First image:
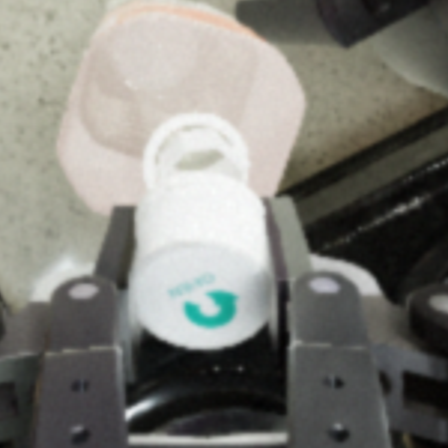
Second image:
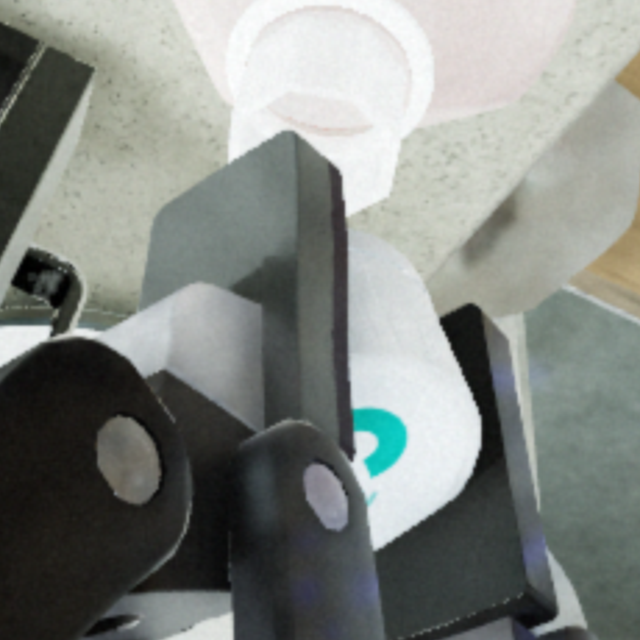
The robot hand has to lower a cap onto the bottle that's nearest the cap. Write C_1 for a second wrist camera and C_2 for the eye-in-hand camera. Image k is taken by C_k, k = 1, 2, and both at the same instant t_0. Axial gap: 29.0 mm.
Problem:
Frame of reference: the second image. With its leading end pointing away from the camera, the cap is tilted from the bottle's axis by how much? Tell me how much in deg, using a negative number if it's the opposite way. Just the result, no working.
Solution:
9.2
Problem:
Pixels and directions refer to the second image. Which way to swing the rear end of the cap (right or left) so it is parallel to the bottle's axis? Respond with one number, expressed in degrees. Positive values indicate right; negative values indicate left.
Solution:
-16.0
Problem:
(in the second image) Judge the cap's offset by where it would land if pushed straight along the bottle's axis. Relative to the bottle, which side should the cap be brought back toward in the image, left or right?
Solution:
Left
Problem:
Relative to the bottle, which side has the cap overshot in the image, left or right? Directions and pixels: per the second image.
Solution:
Right
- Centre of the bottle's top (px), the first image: [204, 186]
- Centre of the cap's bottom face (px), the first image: [200, 226]
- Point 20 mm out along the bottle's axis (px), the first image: [213, 213]
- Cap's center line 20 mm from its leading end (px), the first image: [203, 291]
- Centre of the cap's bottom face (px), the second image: [300, 331]
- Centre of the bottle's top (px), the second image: [311, 156]
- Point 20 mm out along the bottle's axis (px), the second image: [294, 256]
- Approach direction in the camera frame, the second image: [0.13, -0.63, 0.77]
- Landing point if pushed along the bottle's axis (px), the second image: [324, 177]
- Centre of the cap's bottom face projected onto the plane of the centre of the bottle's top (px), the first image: [189, 184]
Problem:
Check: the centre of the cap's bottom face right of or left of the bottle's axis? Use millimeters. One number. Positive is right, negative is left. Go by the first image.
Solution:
-4
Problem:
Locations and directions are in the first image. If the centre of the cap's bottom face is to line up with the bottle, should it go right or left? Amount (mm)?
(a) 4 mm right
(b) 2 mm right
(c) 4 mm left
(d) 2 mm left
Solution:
a
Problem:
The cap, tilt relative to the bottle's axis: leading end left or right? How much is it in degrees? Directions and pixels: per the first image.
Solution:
Right, 9.1°
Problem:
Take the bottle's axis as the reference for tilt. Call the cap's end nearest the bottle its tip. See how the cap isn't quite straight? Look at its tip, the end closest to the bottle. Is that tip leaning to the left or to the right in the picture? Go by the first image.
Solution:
Right
